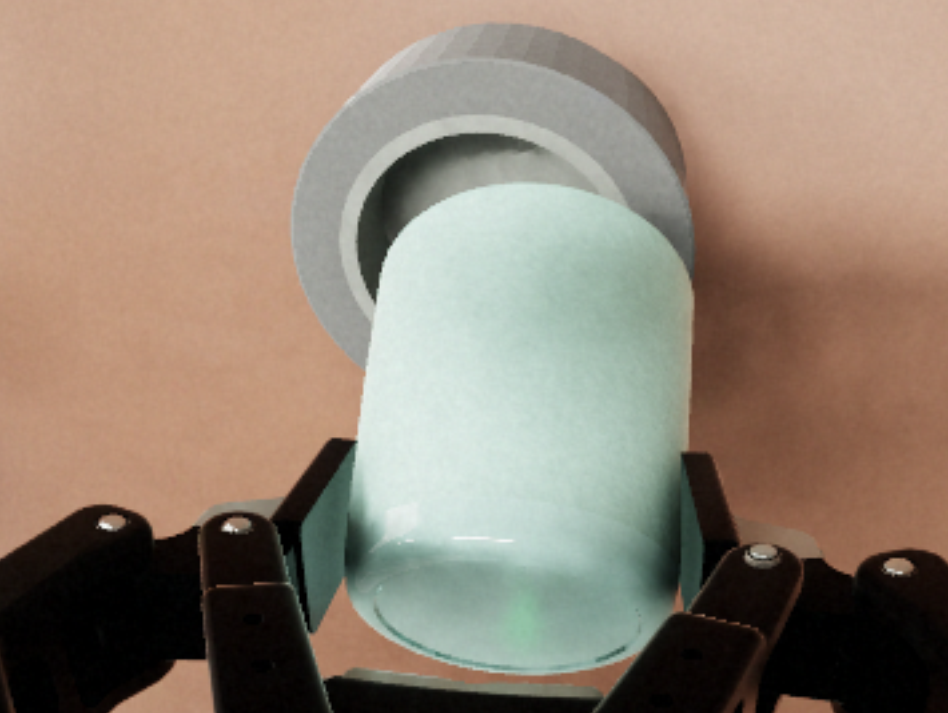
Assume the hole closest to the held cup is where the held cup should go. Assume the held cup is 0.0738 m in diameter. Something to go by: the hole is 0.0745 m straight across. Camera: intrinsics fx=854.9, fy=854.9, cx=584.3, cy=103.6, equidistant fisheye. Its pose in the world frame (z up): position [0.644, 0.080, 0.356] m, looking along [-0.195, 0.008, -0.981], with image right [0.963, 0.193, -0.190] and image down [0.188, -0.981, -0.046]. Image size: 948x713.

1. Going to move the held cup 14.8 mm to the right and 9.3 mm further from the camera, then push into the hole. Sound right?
No. That move goes the wrong way. Tilt the held cup's tail end 3 degrees to the left and 13 degrees nearer to the camera, pivoting on its leading end. Shift the held cup 14.8 mm to the left and 9.3 mm further from the camera. Then push it straight in.
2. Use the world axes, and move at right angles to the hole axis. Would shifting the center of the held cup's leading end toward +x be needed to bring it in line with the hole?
No
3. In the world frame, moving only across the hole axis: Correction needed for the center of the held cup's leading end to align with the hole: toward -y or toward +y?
-y
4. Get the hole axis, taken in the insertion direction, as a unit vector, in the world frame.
[-0.21, 0.31, -0.93]
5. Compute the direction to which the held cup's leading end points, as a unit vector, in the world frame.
[-0.24, 0.51, -0.82]
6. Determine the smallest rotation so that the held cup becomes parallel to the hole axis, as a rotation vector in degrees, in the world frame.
[-13, -3, 2]
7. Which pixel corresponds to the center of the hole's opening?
(486, 259)
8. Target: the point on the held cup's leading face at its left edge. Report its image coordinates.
(381, 278)
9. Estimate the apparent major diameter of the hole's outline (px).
268 px
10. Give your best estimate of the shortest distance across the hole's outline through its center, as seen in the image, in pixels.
233 px
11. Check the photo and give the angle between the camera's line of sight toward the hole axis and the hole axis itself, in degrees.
29 degrees
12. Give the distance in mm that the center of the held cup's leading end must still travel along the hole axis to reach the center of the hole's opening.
34.3 mm
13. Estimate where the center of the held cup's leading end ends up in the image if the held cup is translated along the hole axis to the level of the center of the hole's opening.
(546, 242)
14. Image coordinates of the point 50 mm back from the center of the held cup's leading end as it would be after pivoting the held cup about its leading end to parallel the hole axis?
(513, 445)
